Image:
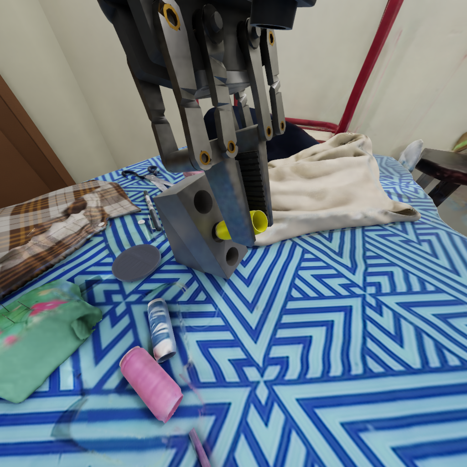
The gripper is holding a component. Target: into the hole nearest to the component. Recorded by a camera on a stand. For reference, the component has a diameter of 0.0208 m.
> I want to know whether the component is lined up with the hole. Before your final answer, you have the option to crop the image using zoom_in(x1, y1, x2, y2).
zoom_in(200, 170, 310, 280)
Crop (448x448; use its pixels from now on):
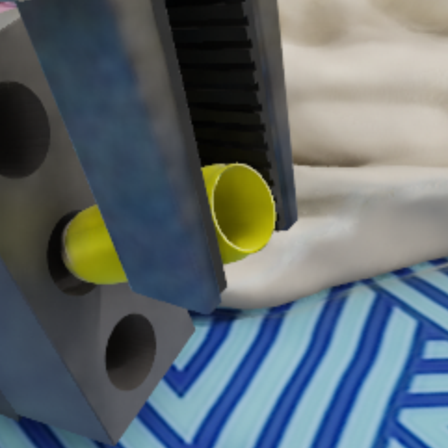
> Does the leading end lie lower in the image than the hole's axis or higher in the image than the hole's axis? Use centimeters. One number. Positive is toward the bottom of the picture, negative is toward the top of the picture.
-0.16
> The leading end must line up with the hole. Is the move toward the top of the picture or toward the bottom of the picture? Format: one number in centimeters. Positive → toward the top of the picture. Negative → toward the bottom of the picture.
-0.16
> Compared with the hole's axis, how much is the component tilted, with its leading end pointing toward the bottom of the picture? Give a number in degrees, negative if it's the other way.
10
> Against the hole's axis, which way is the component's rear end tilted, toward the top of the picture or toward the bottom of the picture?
up
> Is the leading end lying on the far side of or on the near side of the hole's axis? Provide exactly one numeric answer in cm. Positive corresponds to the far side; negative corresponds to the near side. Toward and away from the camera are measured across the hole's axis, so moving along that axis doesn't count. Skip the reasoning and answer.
-0.12
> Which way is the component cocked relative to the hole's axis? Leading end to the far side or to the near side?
far side
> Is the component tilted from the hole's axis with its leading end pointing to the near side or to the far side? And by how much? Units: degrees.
14° to the far side
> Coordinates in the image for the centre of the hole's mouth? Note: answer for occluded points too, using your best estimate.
(79, 253)
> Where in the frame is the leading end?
(89, 248)
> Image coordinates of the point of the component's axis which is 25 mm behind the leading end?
(146, 233)
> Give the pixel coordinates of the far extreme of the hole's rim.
(108, 255)
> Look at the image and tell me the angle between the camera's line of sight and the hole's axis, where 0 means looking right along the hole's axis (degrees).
45
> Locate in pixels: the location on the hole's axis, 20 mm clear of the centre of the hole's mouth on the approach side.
(134, 257)
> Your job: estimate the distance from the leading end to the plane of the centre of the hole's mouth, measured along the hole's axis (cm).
0.50
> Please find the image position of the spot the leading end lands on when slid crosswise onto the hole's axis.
(92, 254)
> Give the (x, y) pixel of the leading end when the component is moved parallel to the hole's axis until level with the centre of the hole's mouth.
(76, 247)
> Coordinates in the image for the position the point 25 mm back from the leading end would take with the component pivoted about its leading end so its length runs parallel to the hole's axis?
(163, 253)
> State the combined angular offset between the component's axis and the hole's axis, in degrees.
17
